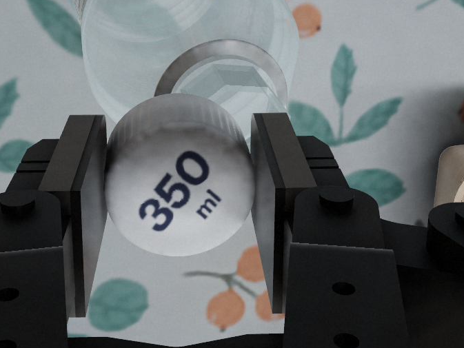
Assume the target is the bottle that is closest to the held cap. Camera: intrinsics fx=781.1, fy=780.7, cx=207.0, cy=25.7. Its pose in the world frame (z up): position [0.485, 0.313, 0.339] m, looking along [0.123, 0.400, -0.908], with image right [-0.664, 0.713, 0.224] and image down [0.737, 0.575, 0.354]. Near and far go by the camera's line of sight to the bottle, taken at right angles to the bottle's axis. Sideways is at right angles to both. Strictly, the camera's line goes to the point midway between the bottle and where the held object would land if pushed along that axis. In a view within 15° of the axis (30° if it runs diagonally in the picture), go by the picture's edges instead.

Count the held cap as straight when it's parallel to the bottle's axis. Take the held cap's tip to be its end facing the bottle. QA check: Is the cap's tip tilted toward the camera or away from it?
The tip is tilted 6° away from the camera.
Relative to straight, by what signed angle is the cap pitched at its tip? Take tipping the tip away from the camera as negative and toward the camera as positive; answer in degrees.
-6°
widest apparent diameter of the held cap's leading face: 142 px
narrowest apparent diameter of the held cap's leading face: 127 px
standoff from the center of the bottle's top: 4.0 mm
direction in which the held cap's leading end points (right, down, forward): [-0.10, -0.30, 0.95]
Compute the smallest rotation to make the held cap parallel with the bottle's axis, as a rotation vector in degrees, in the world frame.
[-8, -2, 0]
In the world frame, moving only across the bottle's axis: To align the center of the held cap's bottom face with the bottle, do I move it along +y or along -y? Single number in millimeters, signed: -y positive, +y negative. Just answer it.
-9.2
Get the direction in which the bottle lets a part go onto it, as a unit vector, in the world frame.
[0.00, 0.00, -1.00]
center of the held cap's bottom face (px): (176, 158)
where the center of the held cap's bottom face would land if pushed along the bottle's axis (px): (173, 148)
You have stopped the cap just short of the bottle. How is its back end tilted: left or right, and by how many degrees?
Left, 5°
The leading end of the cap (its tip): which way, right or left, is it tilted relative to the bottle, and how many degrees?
Right, 5°
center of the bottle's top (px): (237, 133)
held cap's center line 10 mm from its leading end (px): (179, 181)
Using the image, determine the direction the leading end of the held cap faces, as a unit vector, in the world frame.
[-0.04, 0.14, -0.99]
